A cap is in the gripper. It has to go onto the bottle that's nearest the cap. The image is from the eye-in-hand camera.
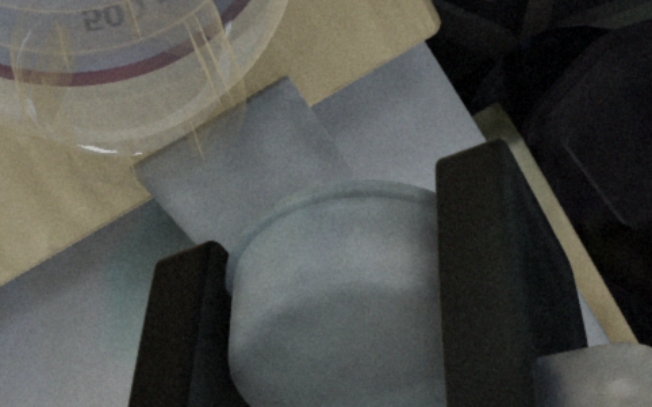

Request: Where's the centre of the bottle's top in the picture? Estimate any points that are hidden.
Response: (139, 116)

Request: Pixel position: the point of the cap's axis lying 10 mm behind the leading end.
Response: (365, 355)

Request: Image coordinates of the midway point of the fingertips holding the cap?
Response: (370, 256)

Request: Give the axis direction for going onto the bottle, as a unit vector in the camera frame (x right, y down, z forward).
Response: [-0.32, -0.64, 0.70]

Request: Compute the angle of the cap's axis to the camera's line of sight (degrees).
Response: 47°

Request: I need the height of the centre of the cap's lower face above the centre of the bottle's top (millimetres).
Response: 28 mm

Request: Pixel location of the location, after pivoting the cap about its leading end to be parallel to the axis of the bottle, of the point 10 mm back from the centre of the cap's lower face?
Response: (396, 350)

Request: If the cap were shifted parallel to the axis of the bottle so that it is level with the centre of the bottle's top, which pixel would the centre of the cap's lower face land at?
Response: (296, 124)

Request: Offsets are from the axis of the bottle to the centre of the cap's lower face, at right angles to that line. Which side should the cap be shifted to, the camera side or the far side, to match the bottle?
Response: The camera side, 9 mm.

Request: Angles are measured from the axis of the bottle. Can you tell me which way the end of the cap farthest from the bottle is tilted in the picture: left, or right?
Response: Left

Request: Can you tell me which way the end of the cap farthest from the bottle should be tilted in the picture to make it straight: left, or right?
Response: Right
